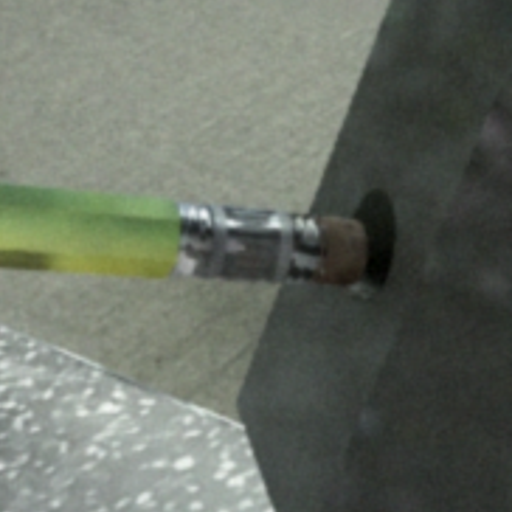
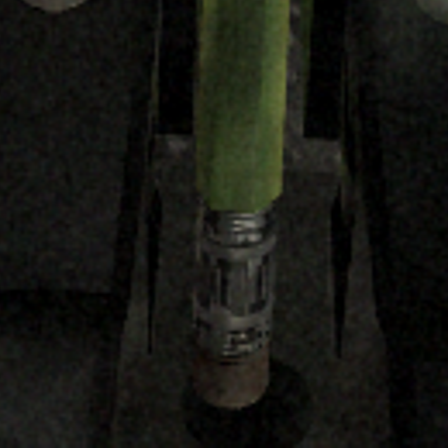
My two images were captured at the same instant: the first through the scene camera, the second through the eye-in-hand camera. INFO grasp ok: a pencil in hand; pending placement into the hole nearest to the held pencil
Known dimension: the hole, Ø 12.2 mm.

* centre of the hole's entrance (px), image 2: (247, 404)
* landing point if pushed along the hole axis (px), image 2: (228, 402)
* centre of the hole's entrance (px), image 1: (368, 246)
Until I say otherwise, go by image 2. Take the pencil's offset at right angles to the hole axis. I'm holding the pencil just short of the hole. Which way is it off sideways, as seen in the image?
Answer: Left.
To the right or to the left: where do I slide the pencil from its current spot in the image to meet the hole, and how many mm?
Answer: To the right, 1.7 mm
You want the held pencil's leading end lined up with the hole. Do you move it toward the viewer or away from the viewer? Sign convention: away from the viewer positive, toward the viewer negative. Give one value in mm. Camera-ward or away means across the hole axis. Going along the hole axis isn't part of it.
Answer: -0.2
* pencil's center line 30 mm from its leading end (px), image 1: (56, 230)
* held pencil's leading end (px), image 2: (229, 384)
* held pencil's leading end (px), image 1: (356, 253)
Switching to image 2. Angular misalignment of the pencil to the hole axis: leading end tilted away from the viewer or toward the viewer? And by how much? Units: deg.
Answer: toward, 5 degrees
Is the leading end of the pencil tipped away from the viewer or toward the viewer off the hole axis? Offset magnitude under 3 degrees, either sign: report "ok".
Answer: toward
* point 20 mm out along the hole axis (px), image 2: (258, 216)
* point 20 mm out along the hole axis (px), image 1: (183, 216)
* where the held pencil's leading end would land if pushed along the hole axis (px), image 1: (373, 255)
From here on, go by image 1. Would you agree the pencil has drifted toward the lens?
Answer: Yes
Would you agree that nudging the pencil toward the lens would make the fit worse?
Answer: Yes
